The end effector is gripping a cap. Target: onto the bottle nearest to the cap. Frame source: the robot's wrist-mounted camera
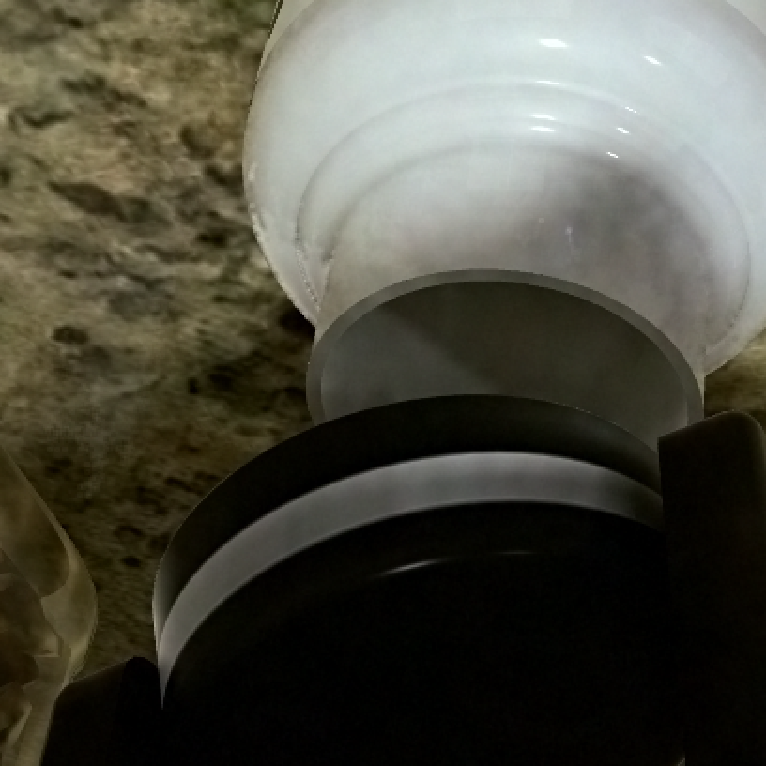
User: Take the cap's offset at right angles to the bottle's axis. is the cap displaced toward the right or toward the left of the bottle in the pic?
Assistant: toward the left
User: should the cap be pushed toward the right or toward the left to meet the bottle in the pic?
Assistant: toward the right
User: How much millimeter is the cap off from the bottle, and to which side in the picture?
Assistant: 4.2 mm to the left
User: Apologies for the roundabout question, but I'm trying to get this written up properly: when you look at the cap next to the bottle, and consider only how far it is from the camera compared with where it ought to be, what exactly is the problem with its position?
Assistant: It's too far from the camera
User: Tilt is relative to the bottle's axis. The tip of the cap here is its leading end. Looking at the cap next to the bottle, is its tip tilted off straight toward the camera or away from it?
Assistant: Its tip is tilted off away from the camera.
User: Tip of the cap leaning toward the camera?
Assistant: No
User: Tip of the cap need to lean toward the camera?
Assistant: Yes
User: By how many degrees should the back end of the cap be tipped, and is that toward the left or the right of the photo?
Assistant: 16°, toward the left.
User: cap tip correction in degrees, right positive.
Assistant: 16
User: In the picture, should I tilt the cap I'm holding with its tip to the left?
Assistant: No
